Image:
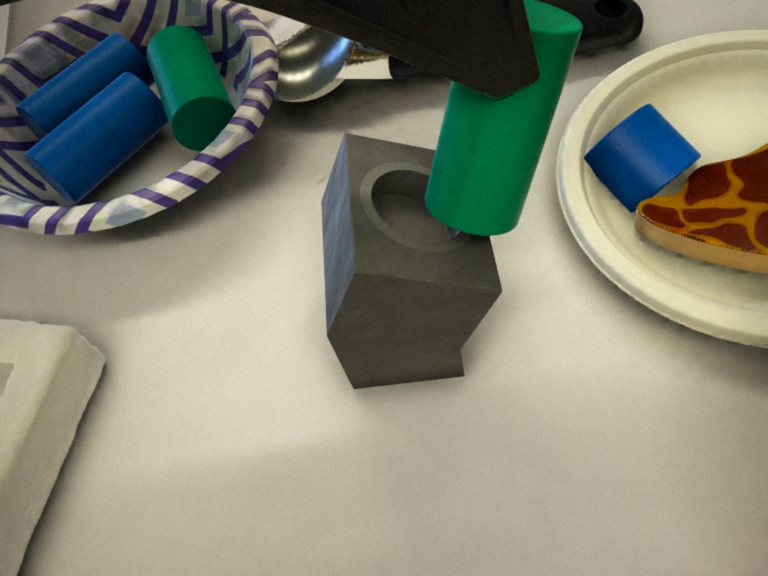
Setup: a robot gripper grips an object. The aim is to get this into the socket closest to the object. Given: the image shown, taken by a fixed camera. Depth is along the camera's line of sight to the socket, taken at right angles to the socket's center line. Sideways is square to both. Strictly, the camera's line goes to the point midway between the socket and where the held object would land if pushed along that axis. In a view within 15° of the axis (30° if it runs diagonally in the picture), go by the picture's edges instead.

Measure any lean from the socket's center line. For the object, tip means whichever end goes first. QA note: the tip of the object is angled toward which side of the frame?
Right
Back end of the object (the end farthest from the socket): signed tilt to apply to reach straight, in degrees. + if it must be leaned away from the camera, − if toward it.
-10°
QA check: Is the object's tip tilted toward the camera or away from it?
The tip is tilted 10° toward the camera.
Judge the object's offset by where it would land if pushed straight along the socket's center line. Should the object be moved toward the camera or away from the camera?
away from the camera
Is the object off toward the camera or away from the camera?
toward the camera
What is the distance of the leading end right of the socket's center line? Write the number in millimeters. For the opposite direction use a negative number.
+15.2
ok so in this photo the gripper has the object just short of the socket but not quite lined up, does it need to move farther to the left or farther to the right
farther to the left
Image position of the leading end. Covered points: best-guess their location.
(471, 209)
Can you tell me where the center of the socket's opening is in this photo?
(418, 204)
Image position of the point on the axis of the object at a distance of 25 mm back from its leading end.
(492, 134)
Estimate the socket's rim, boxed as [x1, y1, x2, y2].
[371, 169, 463, 242]
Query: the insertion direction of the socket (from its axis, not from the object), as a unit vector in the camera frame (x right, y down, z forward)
[-0.30, 0.60, 0.74]
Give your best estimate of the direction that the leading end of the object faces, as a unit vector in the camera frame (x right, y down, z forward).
[-0.16, 0.78, 0.60]
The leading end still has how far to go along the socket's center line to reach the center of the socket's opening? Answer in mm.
9.6 mm
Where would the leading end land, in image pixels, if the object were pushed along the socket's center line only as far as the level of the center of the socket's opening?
(459, 230)
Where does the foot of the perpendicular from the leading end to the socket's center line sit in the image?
(428, 183)
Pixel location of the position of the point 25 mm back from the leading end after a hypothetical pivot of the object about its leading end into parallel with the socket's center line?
(507, 148)
